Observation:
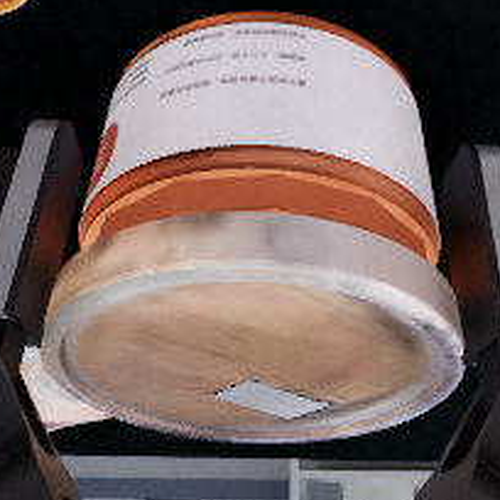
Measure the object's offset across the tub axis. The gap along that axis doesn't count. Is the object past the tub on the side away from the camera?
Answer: No

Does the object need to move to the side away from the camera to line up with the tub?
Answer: Yes
